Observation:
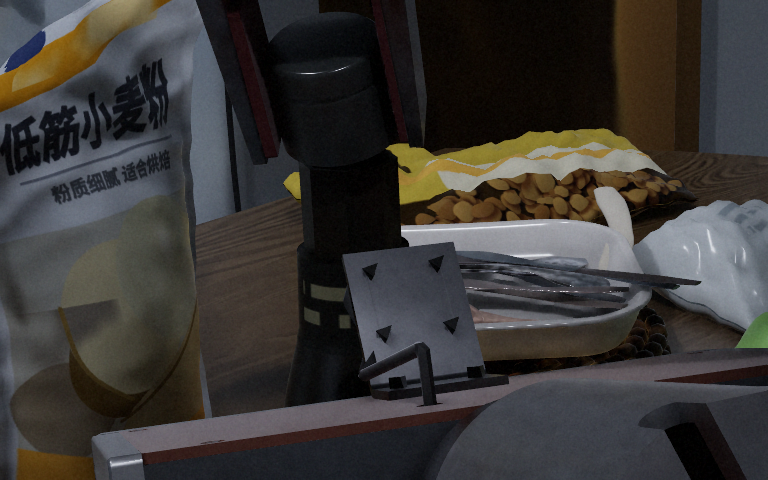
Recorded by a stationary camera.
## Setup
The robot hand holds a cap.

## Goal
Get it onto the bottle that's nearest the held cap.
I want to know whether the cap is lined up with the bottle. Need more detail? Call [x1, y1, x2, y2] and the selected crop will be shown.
[240, 0, 480, 240]
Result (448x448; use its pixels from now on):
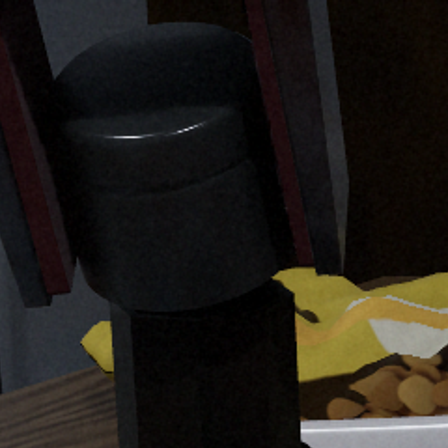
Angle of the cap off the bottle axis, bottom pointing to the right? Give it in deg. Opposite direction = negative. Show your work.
Bottom at (191, 243)
20 mm back along its center line: (163, 120)
If it were straight, that would be at (183, 99)
The difference has a component of 21.1 px to the left
At about 7.46 px/mm, that's 21.1 / 7.46 = 2.8 mm
Its tail end leans asin(2.8 / 20) = 8° that way, so its bottom points to the right
=> 8
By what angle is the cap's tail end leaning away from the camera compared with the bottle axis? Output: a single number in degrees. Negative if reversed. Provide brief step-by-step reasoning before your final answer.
If it were straight, the cap would be seen about 76° from end-on
It's seen about 57° from end-on
Its tail end leans 76 - 57 = 19° nearer to the camera, so its bottom points further from the camera
=> -19
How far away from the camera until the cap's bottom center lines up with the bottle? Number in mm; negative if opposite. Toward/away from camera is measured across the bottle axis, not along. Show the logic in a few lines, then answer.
Bottom at (191, 243), bottle at (201, 295)
Gap along the axis ≈ 8.9 mm
Pushed straight on, it lands at (195, 306)
Its miss has a component of 10.7 px nearer to the camera
Scale that way ≈ 1.86 px/mm
Offset = 10.7 / 1.86 = 5.8 mm
=> 5.8
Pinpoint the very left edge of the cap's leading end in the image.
(80, 263)
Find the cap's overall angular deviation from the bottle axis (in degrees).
21°
